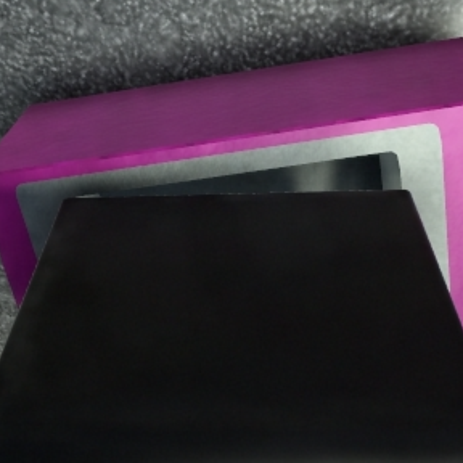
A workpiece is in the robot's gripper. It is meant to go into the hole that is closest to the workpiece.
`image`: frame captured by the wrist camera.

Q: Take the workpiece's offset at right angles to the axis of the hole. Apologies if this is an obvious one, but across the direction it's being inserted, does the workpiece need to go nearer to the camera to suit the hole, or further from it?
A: nearer
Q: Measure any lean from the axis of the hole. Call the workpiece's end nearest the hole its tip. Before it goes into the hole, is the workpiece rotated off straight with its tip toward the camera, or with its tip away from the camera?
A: It's rotated with its tip toward the camera.
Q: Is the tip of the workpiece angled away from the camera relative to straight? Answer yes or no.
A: no
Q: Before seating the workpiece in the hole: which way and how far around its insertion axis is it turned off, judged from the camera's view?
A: clockwise 7°
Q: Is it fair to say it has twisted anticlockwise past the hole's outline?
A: No
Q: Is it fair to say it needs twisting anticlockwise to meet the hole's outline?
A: Yes
